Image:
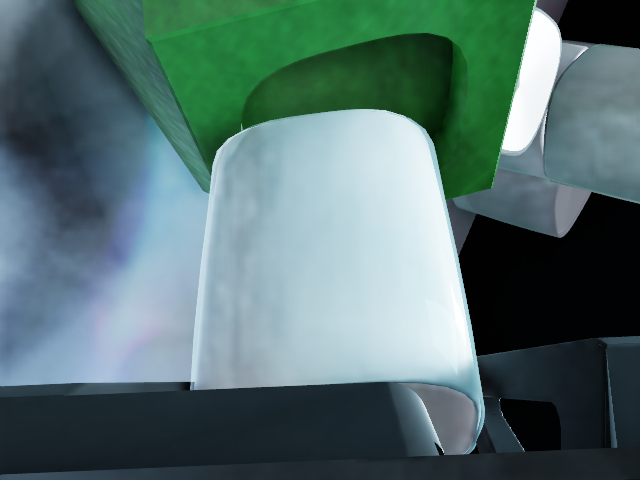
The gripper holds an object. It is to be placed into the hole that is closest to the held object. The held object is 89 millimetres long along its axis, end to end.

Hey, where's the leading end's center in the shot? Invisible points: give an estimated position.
(328,191)
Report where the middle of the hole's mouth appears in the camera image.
(358,136)
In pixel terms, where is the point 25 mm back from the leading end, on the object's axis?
(331,247)
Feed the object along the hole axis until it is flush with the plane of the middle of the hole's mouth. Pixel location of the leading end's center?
(322,171)
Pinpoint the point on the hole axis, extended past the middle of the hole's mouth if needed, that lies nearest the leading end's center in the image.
(365,156)
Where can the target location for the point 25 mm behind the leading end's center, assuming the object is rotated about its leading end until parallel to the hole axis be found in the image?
(345,249)
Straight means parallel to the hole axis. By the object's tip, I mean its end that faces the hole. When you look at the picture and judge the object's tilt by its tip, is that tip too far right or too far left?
The tip is too far right.
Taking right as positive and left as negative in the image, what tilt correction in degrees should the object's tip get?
-9°
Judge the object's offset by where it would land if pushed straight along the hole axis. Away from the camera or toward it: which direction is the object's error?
Away from the camera.
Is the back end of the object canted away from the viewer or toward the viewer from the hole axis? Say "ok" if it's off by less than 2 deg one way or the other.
Toward
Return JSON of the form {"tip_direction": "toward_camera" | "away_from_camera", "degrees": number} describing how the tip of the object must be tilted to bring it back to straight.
{"tip_direction": "toward_camera", "degrees": 8}
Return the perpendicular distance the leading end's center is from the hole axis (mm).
20.1
